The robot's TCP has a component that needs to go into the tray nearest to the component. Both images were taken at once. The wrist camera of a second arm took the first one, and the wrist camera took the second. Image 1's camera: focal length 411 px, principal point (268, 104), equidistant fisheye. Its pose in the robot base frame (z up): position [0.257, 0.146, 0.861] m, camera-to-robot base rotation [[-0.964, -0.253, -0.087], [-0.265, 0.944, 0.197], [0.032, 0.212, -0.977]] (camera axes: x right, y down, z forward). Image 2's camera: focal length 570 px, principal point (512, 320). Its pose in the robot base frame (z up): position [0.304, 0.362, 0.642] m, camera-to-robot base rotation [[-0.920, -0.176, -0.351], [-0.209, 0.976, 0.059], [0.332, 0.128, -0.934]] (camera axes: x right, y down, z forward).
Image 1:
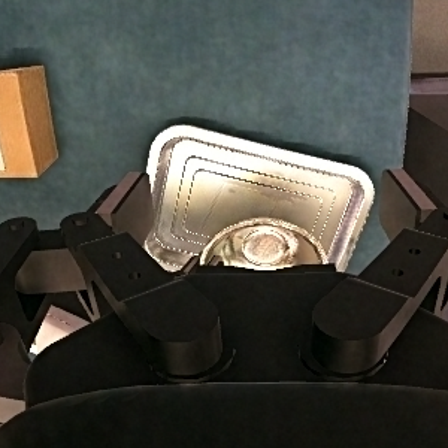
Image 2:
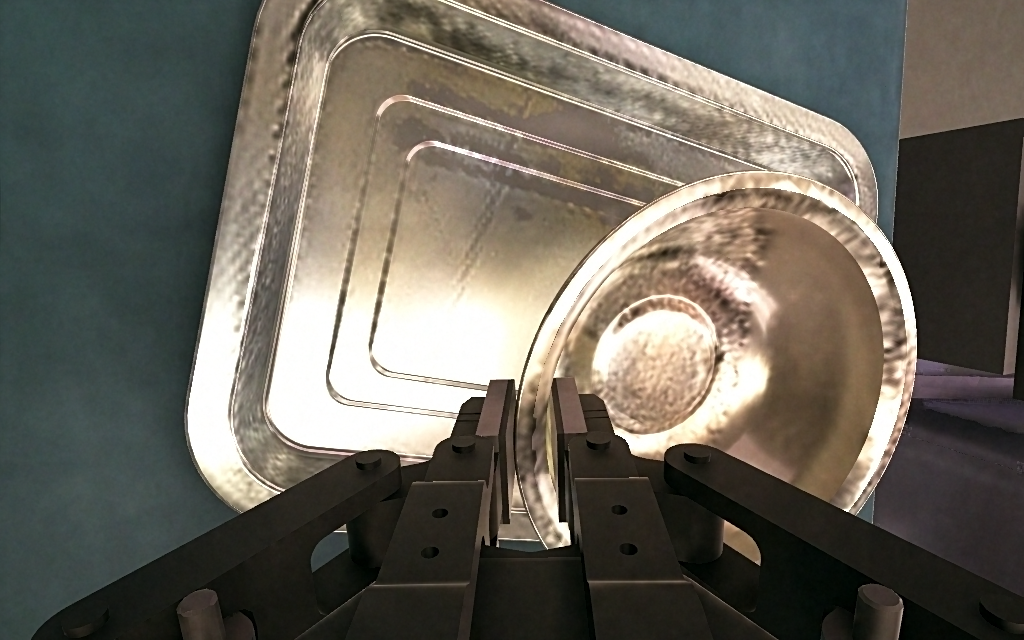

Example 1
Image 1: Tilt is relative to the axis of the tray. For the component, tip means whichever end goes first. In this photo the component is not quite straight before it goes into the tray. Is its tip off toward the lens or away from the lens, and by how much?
Toward the lens, 5°

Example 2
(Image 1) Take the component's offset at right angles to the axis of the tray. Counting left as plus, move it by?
14.3 mm

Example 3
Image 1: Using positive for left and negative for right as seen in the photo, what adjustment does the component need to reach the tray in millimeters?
+14.3 mm

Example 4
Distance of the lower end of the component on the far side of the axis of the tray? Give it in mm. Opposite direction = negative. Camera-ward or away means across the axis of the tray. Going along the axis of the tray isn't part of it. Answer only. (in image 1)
+22.8

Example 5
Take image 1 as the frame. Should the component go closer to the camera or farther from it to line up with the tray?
Closer

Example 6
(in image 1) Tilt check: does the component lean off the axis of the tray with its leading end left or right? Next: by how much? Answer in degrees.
3° right

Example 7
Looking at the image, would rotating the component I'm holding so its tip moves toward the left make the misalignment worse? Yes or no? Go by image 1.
No

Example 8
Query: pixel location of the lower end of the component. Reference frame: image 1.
(264, 247)

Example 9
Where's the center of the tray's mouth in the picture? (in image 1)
(251, 223)

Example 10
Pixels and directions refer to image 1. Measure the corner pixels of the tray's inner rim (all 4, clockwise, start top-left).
(165, 130), (370, 181), (324, 295), (141, 255)

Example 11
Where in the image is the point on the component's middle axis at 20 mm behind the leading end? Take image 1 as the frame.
(264, 258)

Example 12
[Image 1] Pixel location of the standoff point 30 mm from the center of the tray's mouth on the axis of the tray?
(251, 237)

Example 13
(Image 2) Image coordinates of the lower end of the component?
(656, 365)

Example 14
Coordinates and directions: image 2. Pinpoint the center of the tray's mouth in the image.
(599, 300)

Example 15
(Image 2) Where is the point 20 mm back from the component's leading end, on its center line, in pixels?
(689, 384)

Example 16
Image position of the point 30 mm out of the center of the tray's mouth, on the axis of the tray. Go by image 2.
(644, 309)

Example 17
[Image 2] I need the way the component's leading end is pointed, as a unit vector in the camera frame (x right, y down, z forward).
[-0.29, -0.22, 0.93]

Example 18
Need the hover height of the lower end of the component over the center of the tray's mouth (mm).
14.4

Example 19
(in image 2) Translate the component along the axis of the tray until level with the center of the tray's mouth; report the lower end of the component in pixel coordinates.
(634, 357)

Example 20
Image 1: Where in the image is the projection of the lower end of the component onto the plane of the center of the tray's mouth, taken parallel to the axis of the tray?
(264, 240)

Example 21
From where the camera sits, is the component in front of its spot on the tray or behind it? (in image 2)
behind

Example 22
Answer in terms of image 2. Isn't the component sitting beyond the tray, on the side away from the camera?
Yes
